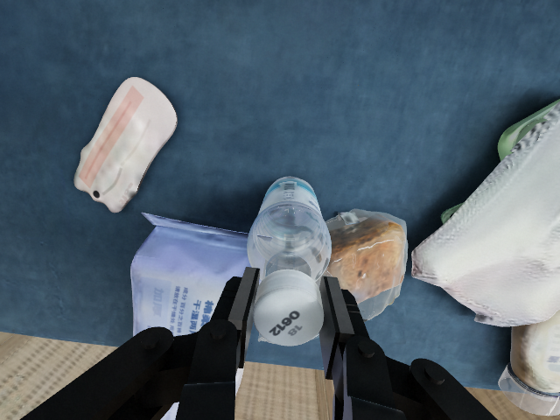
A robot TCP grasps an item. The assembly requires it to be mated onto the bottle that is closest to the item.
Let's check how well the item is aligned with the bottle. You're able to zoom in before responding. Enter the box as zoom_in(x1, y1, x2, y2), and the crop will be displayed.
zoom_in(220, 240, 340, 360)
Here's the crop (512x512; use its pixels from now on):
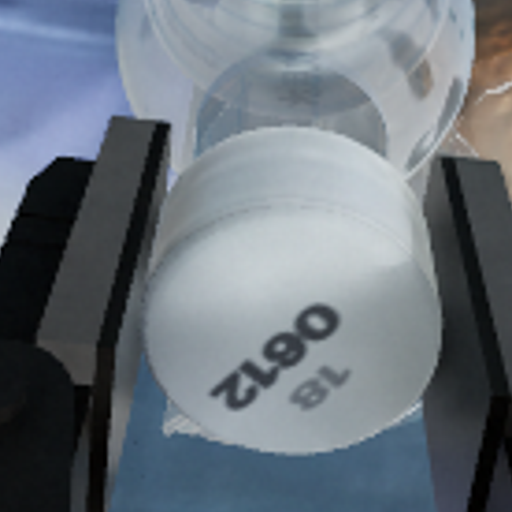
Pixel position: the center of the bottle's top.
[288, 206]
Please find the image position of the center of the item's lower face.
[291, 238]
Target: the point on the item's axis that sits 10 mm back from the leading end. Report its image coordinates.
[290, 300]
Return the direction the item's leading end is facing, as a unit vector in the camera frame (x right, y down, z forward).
[0.04, -0.32, 0.95]
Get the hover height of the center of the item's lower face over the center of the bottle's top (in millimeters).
9
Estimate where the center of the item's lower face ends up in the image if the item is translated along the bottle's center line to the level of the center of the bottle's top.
[292, 190]
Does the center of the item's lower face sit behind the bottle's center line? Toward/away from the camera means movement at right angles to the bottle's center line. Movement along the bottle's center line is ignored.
no
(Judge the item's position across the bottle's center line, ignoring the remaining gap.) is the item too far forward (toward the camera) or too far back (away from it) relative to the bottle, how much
too far forward, 2 mm
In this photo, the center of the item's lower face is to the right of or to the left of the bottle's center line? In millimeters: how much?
0 mm
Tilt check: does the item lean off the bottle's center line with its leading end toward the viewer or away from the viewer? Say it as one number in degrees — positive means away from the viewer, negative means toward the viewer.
0
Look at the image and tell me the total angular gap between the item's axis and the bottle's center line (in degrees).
1
